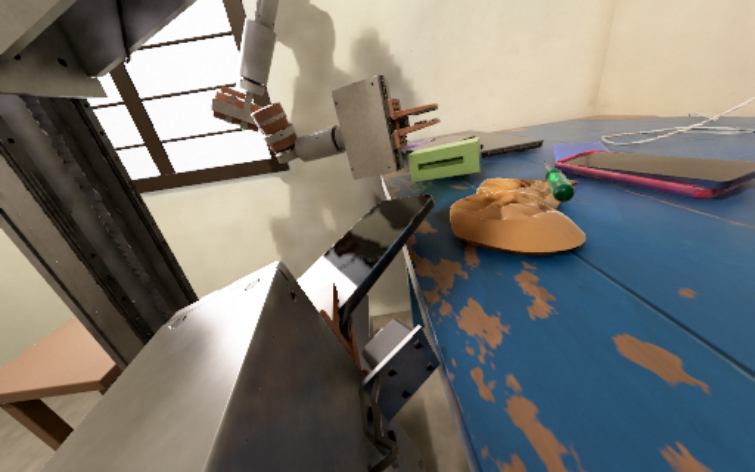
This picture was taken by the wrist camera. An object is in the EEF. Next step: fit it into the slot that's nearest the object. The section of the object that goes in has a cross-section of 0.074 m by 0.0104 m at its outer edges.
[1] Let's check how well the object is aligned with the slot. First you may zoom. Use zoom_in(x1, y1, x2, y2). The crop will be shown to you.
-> zoom_in(320, 90, 530, 300)
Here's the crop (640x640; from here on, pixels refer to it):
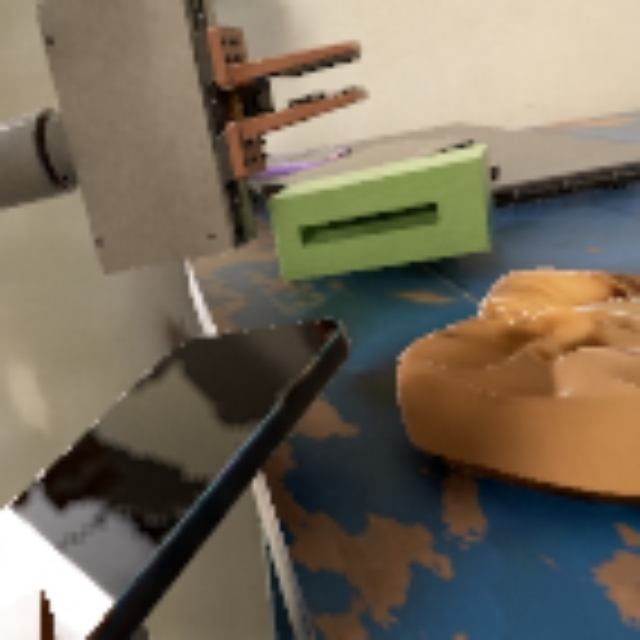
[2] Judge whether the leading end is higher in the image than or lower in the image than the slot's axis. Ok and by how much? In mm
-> Unclear from this view: probably between 7 mm higher and 4 mm lower. A closer look or another angle would help.
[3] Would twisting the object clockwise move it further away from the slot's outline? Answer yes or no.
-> No
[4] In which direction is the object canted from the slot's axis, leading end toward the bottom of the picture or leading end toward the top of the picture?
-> up
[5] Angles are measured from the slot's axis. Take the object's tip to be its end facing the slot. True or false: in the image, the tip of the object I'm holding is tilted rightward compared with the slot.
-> True
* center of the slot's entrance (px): (366, 225)
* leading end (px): (266, 339)
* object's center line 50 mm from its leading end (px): (193, 418)
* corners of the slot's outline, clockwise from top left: (298, 227), (436, 201), (439, 223), (301, 247)
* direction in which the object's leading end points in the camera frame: [0.54, -0.59, 0.61]
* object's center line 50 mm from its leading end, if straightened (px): (217, 395)
